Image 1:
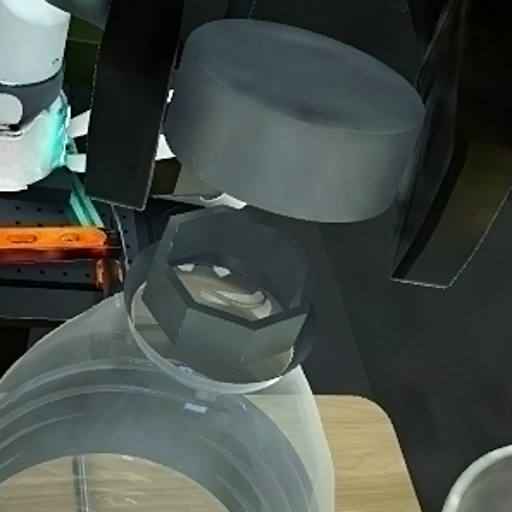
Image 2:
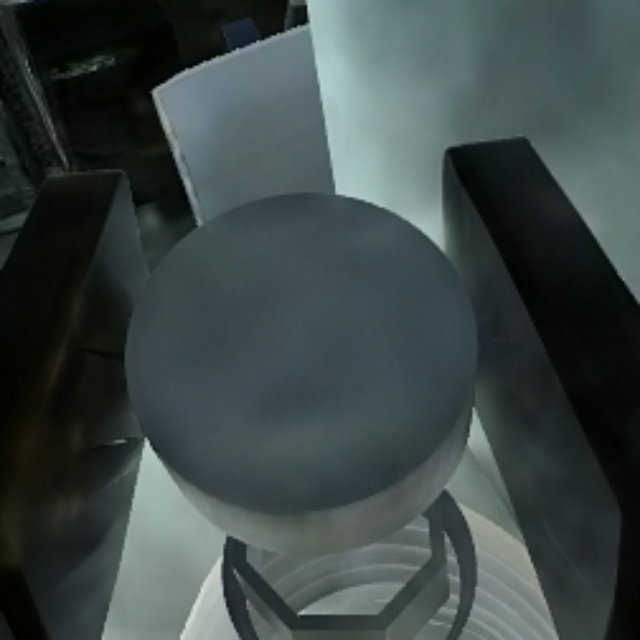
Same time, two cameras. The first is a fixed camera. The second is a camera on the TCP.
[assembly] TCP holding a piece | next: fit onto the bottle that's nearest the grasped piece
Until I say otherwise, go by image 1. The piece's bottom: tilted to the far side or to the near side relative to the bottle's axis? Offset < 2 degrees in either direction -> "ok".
Near side

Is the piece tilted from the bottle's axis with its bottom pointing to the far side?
No

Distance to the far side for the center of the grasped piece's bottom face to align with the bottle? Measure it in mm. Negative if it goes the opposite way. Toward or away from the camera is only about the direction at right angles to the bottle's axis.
2.0

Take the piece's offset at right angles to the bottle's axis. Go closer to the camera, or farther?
Farther.

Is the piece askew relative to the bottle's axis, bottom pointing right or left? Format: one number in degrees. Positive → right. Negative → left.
3

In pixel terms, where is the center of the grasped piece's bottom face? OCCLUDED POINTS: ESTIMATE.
(280, 158)

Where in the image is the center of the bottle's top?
(238, 263)

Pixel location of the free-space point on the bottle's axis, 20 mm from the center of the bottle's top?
(284, 146)

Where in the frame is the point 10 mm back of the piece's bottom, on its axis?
(306, 80)

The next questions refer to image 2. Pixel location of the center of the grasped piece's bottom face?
(309, 389)

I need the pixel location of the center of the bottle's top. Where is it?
(336, 521)

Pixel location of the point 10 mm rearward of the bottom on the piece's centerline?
(297, 337)

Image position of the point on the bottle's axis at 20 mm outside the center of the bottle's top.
(308, 407)

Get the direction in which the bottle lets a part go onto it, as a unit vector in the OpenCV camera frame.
[0.18, 0.75, 0.64]

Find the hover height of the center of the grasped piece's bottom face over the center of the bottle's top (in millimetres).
19.7 mm

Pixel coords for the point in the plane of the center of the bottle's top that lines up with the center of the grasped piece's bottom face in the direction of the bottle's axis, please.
(336, 502)

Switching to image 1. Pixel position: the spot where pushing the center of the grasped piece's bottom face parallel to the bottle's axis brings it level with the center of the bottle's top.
(235, 273)
